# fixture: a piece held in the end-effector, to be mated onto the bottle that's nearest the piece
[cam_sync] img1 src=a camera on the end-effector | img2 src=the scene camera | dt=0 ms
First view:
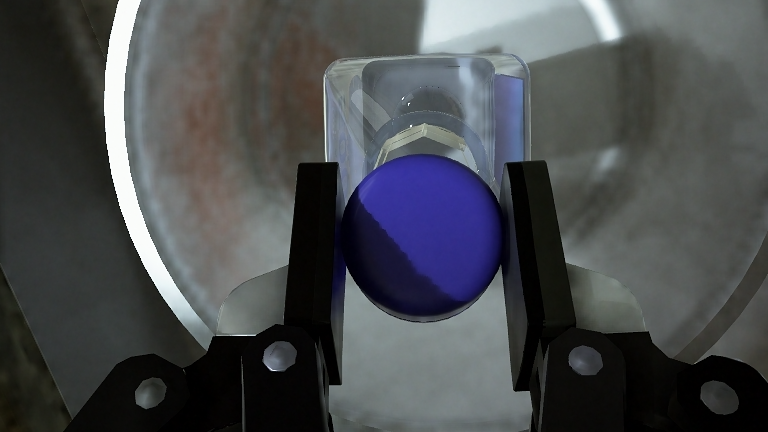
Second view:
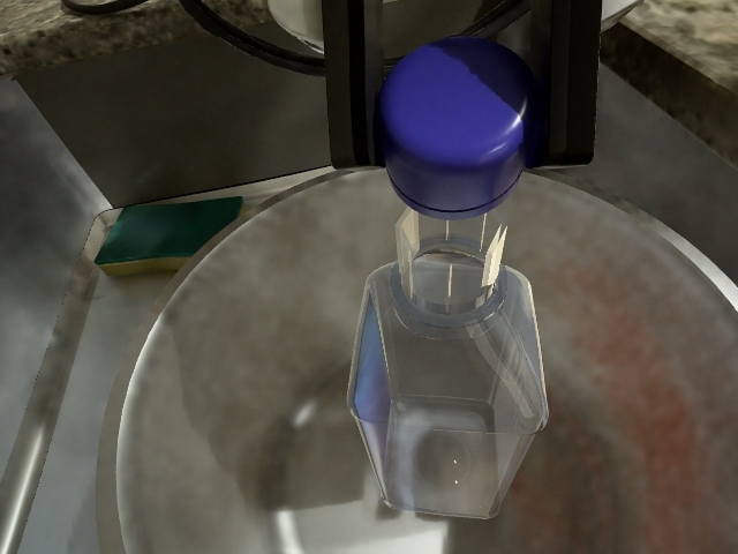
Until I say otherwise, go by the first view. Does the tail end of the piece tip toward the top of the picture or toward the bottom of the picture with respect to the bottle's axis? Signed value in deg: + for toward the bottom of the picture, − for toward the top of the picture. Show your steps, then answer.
Leading end at (422, 247)
20 mm back along its center line: (422, 232)
If it were straight, that would be at (421, 274)
The difference has a component of 40.0 px toward the top of the picture
At about 5.23 px/mm, that's 40.0 / 5.23 = 7.6 mm
Its tail end leans asin(7.6 / 20) = 22° that way, so its leading end points toward the bottom of the picture
Answer: -22
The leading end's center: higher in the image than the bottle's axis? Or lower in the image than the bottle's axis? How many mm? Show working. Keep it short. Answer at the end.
Leading end at (422, 247), bottle at (424, 188)
Gap along the axis ≈ 11.0 mm
Pushed straight on, it lands at (423, 235)
Its miss has a component of 47.4 px toward the bottom of the picture
Scale that way ≈ 4.36 px/mm
Offset = 47.4 / 4.36 = 10.9 mm
Answer: lower, 10.9 mm
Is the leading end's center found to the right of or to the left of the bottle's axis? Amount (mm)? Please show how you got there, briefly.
Leading end at (422, 247), bottle at (424, 188)
Gap along the axis ≈ 11.0 mm
Pushed straight on, it lands at (423, 235)
Its miss has a component of 0.6 px to the left
Scale that way ≈ 4.45 px/mm
Offset = 0.6 / 4.45 = 0.1 mm
Answer: left, 0.1 mm
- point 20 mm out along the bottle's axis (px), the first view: (423, 205)
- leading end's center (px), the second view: (453, 158)
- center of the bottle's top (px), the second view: (449, 225)
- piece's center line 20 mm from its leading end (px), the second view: (455, 100)
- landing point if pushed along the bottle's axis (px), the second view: (451, 195)
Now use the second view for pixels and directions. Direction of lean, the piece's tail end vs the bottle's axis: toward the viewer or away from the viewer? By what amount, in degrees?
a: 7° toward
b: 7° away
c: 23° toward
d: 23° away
c
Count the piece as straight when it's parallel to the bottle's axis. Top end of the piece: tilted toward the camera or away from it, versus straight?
Toward
